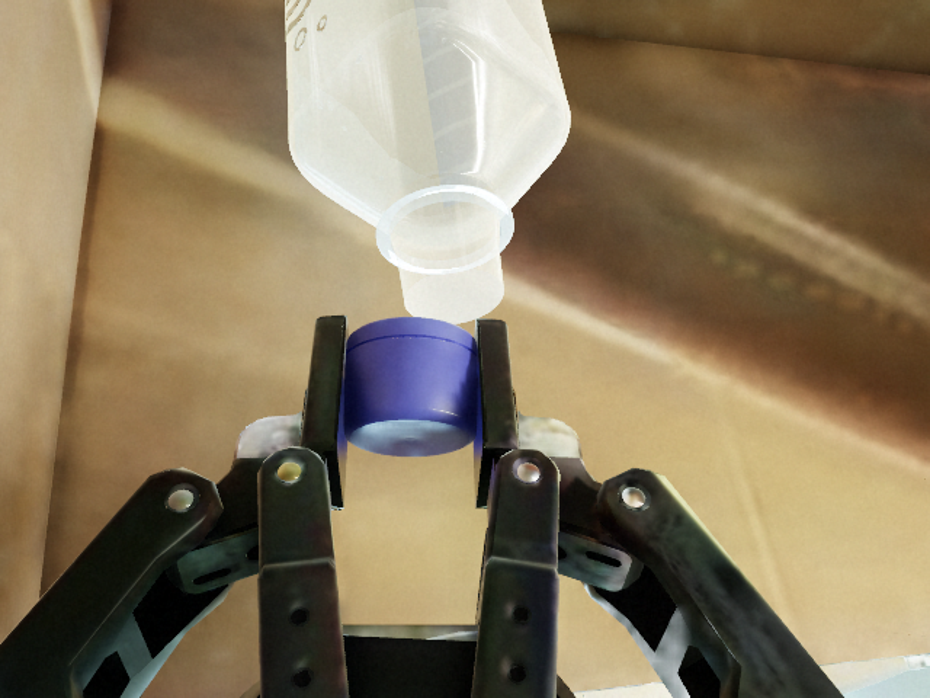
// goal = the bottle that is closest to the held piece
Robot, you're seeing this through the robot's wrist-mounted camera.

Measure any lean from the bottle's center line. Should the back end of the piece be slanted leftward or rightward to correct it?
It should be slanted rightward.
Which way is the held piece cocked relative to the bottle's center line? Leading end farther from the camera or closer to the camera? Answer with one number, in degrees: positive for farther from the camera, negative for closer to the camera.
-5
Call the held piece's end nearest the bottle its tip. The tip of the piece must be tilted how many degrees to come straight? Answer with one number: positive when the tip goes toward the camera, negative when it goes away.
-5°
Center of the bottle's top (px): [454, 298]
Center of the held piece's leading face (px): [412, 344]
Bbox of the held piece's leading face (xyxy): [345, 315, 478, 370]
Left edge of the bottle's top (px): [404, 304]
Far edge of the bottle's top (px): [456, 324]
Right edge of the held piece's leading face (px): [478, 343]
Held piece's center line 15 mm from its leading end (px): [410, 408]
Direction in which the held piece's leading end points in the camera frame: [-0.01, -0.91, 0.41]
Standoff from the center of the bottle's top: 11 mm
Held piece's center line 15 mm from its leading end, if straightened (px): [418, 406]
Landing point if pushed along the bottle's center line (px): [407, 302]
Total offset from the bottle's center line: 11 mm
